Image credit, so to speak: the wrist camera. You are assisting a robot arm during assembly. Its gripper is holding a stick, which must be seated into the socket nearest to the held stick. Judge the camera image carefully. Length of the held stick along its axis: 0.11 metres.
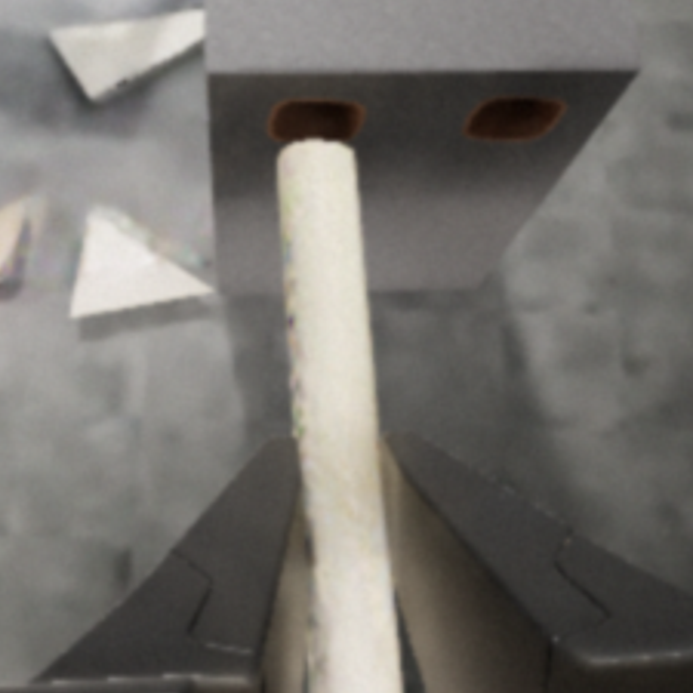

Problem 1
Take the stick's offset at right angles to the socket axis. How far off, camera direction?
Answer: 7 mm too close to the camera.
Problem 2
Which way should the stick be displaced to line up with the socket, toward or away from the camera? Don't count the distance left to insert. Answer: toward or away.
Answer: away
